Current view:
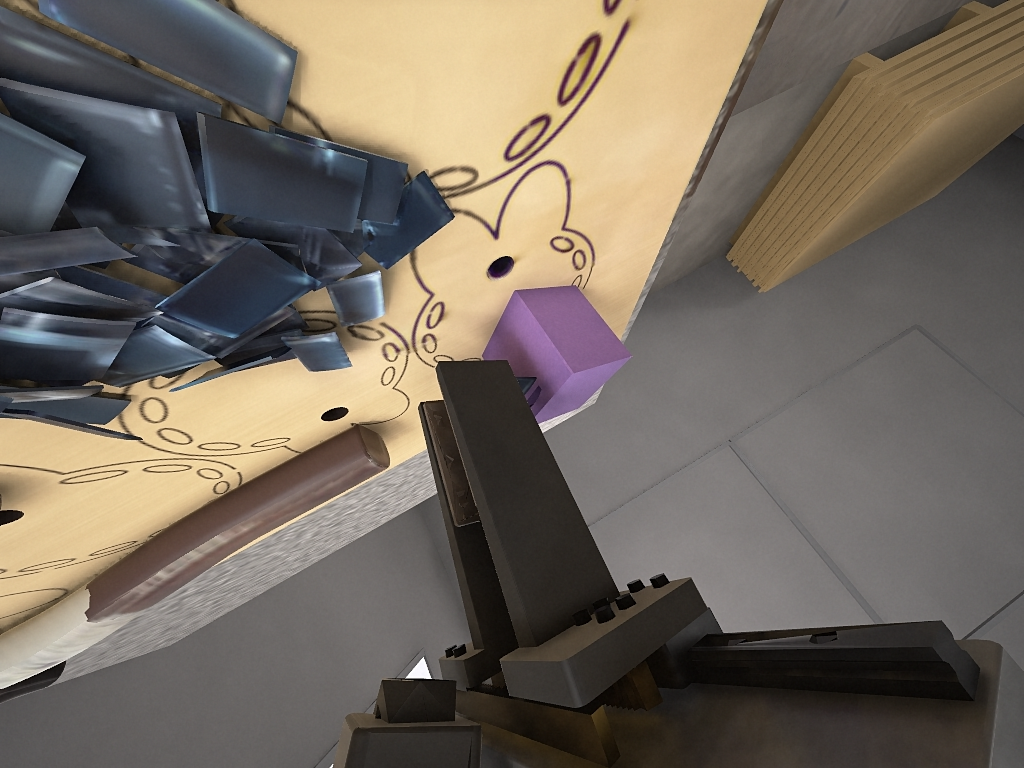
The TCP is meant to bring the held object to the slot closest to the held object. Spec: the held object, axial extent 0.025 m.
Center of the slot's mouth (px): (531,400)
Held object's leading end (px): (528,389)
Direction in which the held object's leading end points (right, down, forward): [0.87, 0.00, 0.49]
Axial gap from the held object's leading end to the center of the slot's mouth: 1.2 mm
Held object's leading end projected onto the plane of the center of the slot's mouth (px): (530,388)
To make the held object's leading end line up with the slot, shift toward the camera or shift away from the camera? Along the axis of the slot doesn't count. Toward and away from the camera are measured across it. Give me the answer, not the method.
Away
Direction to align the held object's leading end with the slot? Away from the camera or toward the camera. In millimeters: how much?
Away, 1.8 mm
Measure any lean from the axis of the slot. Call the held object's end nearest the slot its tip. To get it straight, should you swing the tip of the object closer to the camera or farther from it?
farther
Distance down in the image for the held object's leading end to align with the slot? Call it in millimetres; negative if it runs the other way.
4.9
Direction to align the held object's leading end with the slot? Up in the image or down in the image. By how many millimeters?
Down, 4.9 mm
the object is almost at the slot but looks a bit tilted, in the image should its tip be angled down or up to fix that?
its tip should be angled up.
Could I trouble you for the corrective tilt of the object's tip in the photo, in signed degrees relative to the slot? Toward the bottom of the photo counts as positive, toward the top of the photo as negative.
-14°
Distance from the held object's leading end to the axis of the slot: 5.2 mm
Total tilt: 14 deg
